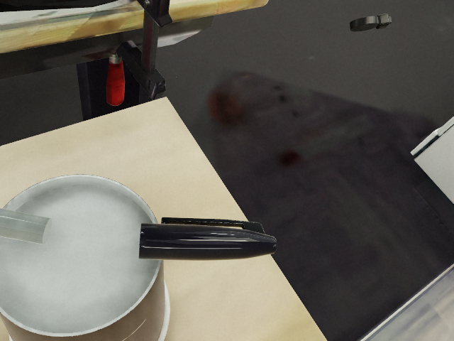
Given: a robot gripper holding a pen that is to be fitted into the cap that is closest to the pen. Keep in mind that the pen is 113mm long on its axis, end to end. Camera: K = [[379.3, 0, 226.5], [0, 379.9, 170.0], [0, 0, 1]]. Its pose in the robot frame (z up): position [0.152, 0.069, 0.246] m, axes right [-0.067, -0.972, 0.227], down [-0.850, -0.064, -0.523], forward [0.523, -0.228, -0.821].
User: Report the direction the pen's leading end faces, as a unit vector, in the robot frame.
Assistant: [-0.16, -0.99, -0.05]
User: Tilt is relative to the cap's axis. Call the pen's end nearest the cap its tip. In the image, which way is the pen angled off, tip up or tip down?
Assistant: Tip down
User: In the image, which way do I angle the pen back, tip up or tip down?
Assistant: Tip up
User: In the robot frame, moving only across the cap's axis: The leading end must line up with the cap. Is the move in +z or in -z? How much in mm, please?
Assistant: 2.9 mm -z
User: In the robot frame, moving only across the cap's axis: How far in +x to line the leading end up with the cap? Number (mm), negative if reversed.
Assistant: -1.4
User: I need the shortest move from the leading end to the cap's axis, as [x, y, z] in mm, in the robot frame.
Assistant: [-1.4, 0.0, -2.9]
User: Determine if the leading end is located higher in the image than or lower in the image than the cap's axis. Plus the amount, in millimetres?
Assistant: 2.3 mm higher
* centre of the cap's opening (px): (139, 241)
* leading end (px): (47, 231)
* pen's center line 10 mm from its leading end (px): (15, 225)
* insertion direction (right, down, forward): [0.97, 0.07, 0.21]
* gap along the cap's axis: 30.6 mm
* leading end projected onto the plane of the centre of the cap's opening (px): (140, 234)
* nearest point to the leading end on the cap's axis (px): (48, 238)
